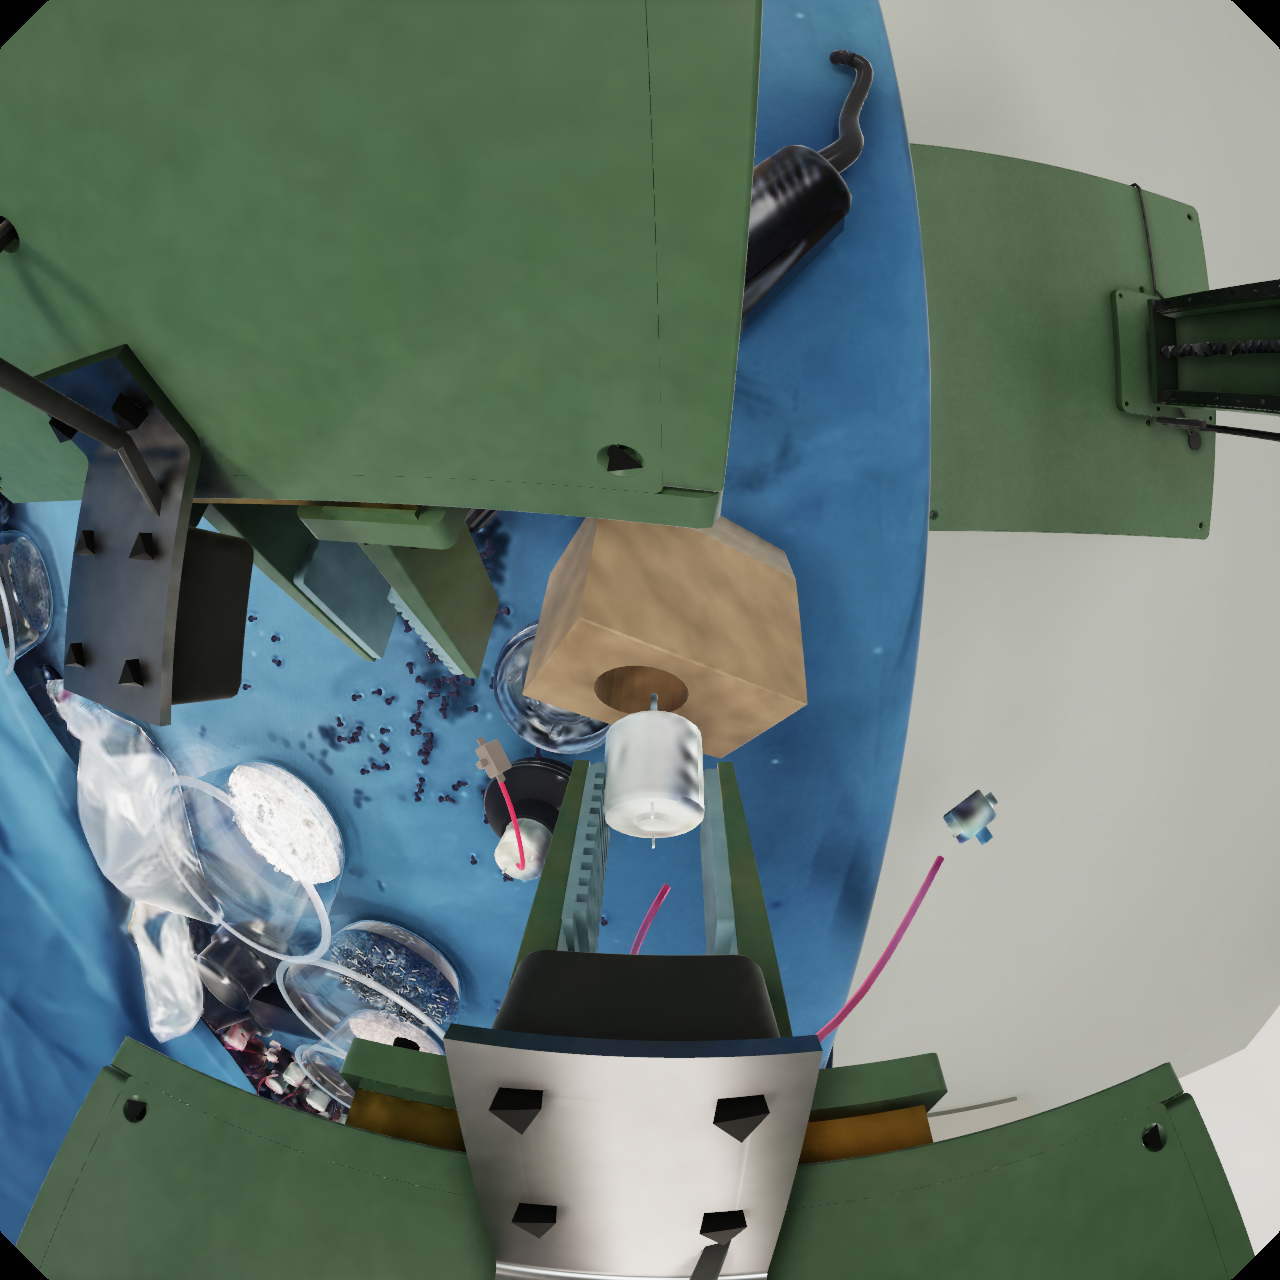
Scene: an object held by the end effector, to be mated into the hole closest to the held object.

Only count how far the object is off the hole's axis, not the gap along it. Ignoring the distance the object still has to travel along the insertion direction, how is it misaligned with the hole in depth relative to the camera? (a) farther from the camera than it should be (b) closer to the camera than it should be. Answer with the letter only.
b
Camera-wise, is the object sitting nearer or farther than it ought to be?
nearer
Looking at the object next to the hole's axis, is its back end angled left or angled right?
Right
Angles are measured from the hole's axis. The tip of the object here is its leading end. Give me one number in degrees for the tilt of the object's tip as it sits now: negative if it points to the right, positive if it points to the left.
+3°
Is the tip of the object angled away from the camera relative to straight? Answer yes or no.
yes
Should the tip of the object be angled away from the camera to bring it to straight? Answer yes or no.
no
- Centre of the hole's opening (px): (641, 692)
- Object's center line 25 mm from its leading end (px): (653, 778)
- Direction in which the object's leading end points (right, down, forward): [0.02, -0.74, 0.67]
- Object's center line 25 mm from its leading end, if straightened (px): (646, 782)
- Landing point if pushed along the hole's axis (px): (655, 677)
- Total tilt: 7 degrees
